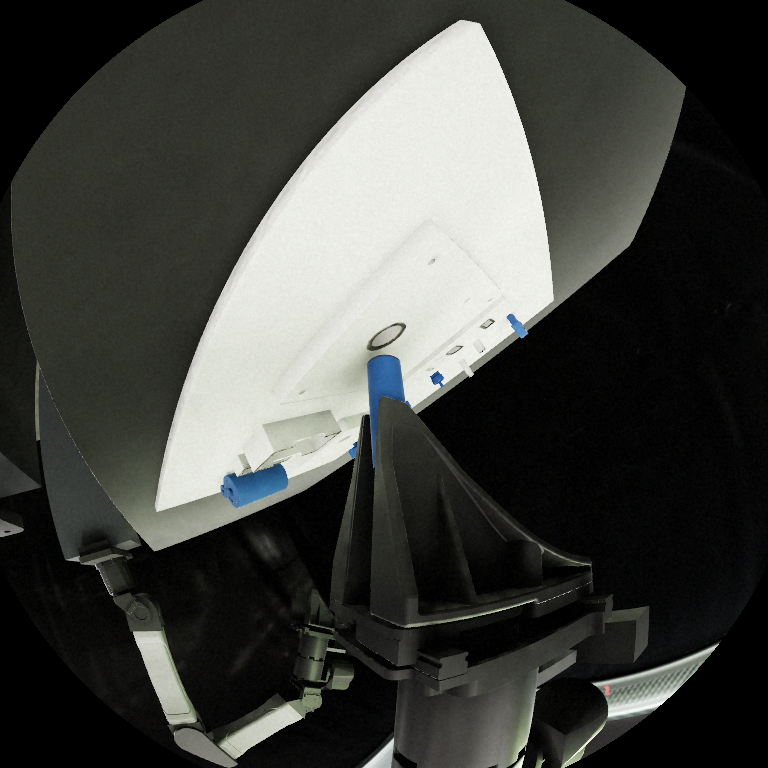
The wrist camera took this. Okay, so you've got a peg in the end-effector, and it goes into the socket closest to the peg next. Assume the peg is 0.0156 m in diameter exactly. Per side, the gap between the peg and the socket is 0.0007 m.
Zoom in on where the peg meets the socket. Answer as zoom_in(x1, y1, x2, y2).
zoom_in(310, 310, 420, 420)
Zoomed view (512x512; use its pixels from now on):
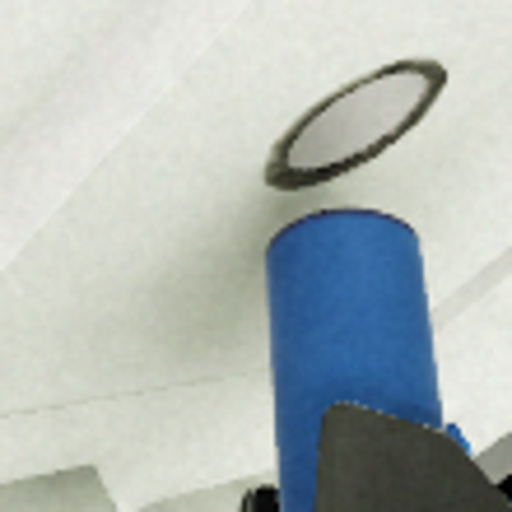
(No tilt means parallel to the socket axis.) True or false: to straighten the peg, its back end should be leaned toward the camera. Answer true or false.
false
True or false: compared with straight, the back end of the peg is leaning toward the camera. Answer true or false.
true
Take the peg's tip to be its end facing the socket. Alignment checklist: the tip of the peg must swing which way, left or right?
left
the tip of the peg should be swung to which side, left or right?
left
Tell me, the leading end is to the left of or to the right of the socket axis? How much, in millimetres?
8.3 mm left
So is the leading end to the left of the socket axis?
Yes
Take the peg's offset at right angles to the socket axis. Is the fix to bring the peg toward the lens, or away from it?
Away from the lens, 4.5 mm.
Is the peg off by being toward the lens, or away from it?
Toward the lens, 4.5 mm.
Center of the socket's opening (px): (359, 124)
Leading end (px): (342, 250)
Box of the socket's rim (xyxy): [287, 72, 428, 174]
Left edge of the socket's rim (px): (289, 169)
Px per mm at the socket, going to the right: 9.5
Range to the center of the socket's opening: 14.4 cm
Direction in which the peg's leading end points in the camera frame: [-0.08, -0.86, 0.50]
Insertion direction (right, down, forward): [-0.50, -0.83, 0.25]
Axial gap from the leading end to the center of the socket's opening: 12.2 mm
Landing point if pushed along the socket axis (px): (282, 154)
